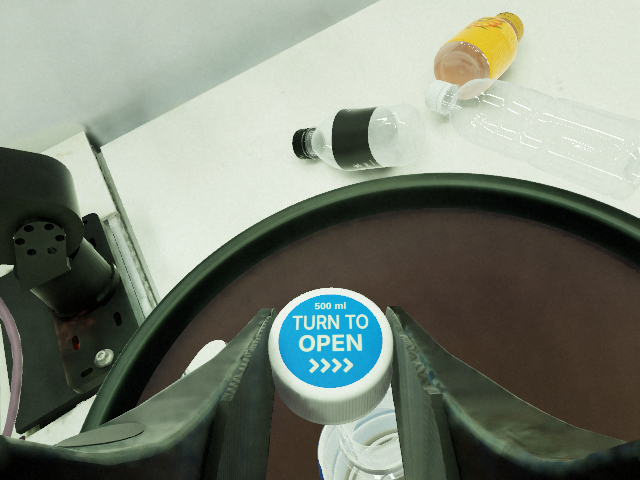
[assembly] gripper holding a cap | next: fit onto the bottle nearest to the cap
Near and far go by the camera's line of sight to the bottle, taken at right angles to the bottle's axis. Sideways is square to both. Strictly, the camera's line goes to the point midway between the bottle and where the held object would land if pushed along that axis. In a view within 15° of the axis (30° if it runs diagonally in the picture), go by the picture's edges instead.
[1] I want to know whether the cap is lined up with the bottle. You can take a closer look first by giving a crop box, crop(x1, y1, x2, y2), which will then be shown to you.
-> crop(200, 190, 490, 480)
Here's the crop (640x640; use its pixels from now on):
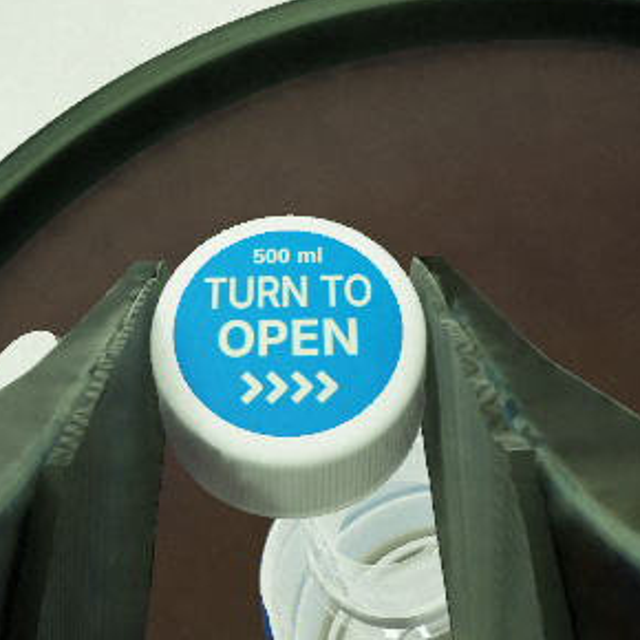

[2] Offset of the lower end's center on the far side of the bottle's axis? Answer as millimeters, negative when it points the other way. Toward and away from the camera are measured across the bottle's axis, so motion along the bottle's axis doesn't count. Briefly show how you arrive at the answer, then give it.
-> Lower end at (291, 387), bottle at (379, 491)
Gap along the axis ≈ 50.9 mm
Pushed straight on, it lands at (363, 531)
Its miss has a component of 28.6 px toward the camera
Scale that way ≈ 6.51 px/mm
Offset = 28.6 / 6.51 = 4.4 mm
Answer: -4.4

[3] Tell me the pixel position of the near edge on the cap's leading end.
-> (345, 509)

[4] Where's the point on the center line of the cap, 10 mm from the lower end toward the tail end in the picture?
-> (289, 348)

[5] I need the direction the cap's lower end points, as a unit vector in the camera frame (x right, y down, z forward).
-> [0.05, 0.62, 0.78]

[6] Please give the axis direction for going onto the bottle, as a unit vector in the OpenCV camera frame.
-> [0.23, 0.60, 0.76]

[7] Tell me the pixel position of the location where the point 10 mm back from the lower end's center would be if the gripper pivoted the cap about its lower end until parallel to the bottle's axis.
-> (272, 349)
